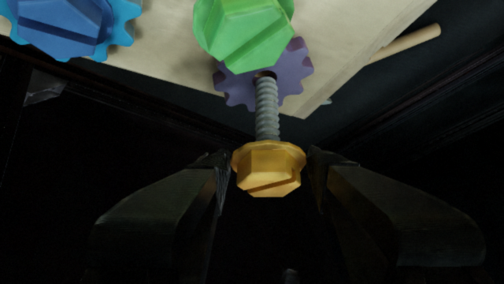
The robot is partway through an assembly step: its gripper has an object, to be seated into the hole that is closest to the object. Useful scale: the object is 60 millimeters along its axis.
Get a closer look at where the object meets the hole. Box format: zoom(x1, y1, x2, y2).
zoom(220, 30, 340, 150)
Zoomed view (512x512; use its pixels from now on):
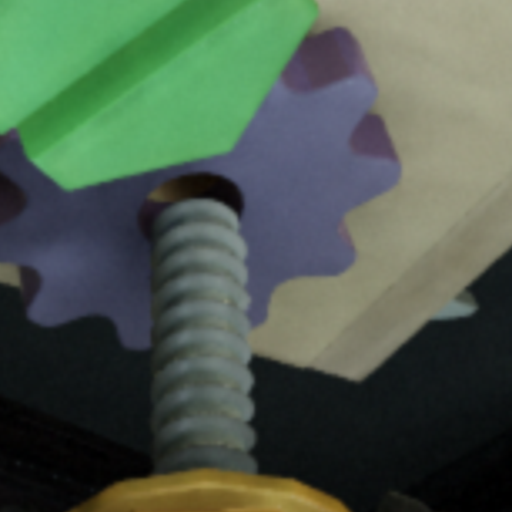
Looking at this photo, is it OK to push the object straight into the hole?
Not yet. Tilt the object's rear end 10 deg right and 3 deg farther from the camera, pivoting on its leading end. Then push it straight in.
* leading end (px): (195, 226)
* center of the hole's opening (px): (191, 213)
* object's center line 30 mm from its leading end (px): (199, 423)
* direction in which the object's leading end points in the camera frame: [0.01, -0.84, 0.55]
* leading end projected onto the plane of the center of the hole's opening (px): (192, 215)
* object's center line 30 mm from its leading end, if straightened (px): (249, 421)
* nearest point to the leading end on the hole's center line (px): (194, 224)
